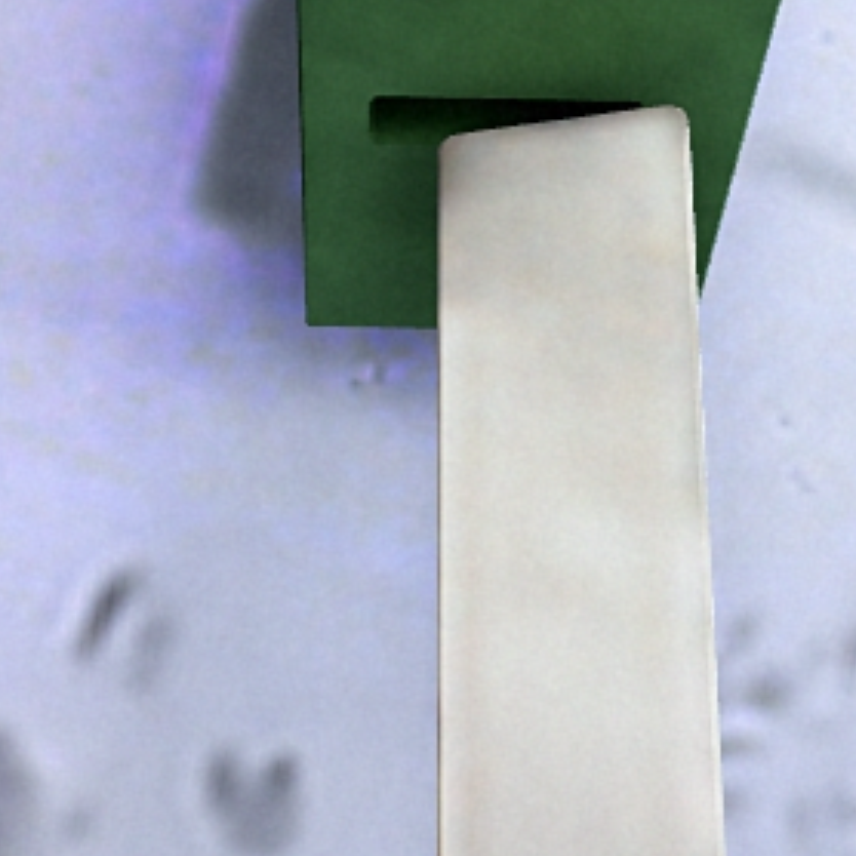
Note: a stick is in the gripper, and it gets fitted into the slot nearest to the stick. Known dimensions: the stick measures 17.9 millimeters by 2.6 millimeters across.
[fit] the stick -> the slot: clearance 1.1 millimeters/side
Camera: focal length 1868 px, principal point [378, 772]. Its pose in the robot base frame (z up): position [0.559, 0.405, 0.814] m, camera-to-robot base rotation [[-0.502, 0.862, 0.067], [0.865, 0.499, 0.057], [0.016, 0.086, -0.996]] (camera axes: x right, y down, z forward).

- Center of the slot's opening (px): [504, 122]
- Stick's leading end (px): [562, 127]
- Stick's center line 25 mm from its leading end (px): [569, 436]
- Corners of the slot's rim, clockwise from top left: [368, 95], [645, 101], [636, 149], [368, 143]
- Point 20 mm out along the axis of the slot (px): [509, 344]
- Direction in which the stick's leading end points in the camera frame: [0.01, -0.95, 0.32]
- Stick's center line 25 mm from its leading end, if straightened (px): [573, 417]
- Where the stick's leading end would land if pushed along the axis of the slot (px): [560, 98]

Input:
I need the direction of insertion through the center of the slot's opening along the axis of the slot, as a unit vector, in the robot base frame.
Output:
[-0.76, -0.42, -0.49]

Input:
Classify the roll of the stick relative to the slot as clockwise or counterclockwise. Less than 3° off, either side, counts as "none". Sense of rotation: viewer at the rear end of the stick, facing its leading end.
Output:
Counterclockwise

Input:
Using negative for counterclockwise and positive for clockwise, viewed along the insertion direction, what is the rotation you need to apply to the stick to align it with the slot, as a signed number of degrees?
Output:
+14°

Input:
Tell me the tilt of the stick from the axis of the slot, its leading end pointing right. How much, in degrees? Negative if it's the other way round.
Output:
0

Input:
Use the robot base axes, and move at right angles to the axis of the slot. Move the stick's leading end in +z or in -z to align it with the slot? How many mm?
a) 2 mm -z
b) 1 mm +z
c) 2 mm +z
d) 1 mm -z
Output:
a

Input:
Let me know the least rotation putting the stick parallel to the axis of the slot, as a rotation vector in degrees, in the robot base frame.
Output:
[3, -5, 0]

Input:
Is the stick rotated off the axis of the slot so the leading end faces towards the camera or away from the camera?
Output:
Towards

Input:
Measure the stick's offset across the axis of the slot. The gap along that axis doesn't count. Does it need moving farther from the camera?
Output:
Yes.
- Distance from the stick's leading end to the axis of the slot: 5 mm
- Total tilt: 6°
